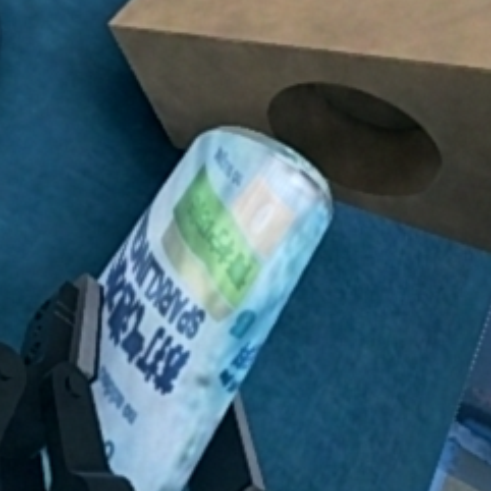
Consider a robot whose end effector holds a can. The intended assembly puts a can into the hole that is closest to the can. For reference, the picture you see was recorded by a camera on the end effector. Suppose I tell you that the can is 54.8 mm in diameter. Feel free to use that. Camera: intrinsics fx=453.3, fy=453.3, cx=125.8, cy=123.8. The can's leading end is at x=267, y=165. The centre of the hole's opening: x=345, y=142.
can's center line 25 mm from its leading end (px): x=233, y=220
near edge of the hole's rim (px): x=378, y=97
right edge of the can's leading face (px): x=330, y=201
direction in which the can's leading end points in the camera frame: [0.58, -0.77, 0.28]
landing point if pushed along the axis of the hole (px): x=281, y=142
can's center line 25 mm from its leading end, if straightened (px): x=234, y=219
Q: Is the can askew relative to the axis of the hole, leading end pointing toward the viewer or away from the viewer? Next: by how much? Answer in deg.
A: toward, 6°
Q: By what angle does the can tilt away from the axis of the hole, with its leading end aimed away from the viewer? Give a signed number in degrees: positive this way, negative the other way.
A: -6
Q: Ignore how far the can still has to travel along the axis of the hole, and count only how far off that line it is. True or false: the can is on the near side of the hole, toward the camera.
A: False
